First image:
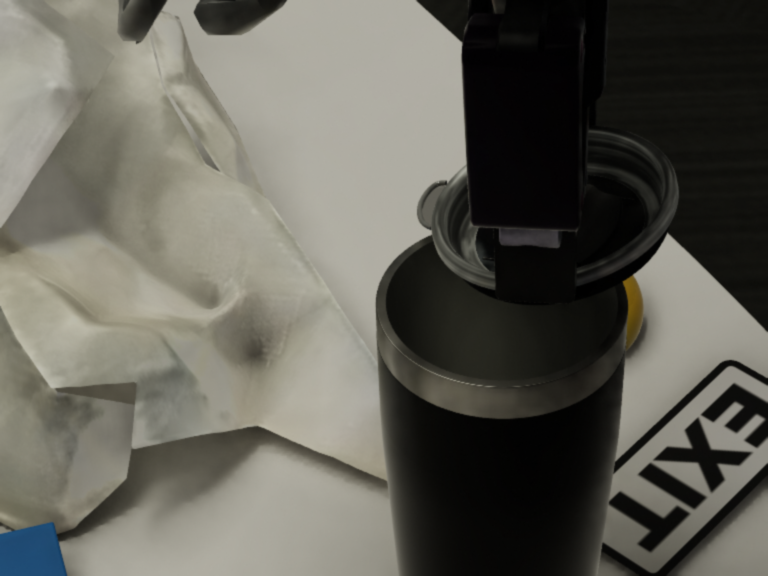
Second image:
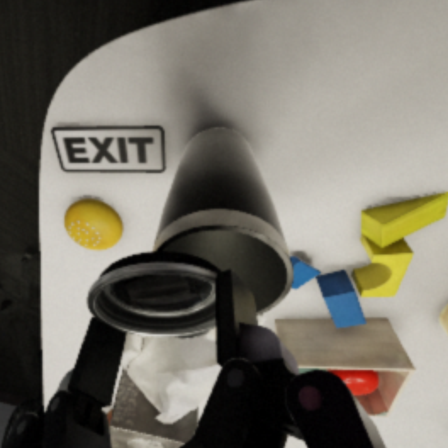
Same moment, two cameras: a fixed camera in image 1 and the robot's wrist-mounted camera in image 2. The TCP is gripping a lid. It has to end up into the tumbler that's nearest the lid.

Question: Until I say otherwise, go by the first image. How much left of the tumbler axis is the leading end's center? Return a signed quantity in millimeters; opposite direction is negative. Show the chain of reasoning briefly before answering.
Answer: Leading end at (560, 232), tumbler at (501, 300)
Gap along the axis ≈ 7.2 mm
Pushed straight in, it lands at (559, 251)
Its miss has a component of 56.8 px right
Scale that way ≈ 3.51 px/mm
Offset = 56.8 / 3.51 = 16.2 mm
Final answer: -16.2

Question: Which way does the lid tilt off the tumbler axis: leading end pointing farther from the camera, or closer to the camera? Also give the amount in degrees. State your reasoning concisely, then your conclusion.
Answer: Leading end at (560, 232)
10 mm back along its center line: (553, 205)
If it were straight, that would be at (561, 205)
The difference has a component of 0.3 px farther from the camera
At about 2.22 px/mm, that's 0.3 / 2.22 = 0.1 mm
Its tail end leans asin(0.1 / 10) = 1° that way, so its leading end points closer to the camera
Final answer: Closer, 1°

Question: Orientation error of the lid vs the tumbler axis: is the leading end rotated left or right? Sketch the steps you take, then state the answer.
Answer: Leading end at (560, 232)
10 mm back along its center line: (553, 205)
If it were straight, that would be at (561, 205)
The difference has a component of 7.9 px left
At about 3.54 px/mm, that's 7.9 / 3.54 = 2.2 mm
Its tail end leans asin(2.2 / 10) = 13° that way, so its leading end points right
Final answer: Right

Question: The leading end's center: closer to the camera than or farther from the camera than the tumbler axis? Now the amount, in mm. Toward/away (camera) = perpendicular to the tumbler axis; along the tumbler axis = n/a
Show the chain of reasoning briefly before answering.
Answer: The first image: leading end at (560, 232), tumbler at (501, 300)
The second image: leading end at (162, 287), tumbler at (217, 280)
Let g be the gap along the axis, d the offset away from the first image's camera, and s the offset to the right in the first image
s ≈ 16.2 mm
In the first image it looks 19.7 mm out along the axis: 0.75 g + 0.66 d - 0.01 s = 19.7
In the second image it looks -27.2 mm across the axis (right is positive): -0.84 d - 0.54 s = -27.2
Solving: g = 7.2 mm, d = 22.0 mm
Final answer: Farther, 22.0 mm
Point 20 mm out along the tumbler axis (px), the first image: (502, 246)
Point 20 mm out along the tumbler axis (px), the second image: (218, 314)
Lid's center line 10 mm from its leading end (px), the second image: (162, 306)
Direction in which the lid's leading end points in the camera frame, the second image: [0.01, -0.76, 0.65]
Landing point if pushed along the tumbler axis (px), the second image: (164, 277)

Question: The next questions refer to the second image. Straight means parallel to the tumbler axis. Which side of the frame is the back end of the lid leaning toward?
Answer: Right

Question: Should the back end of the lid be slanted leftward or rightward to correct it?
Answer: It should be slanted leftward.
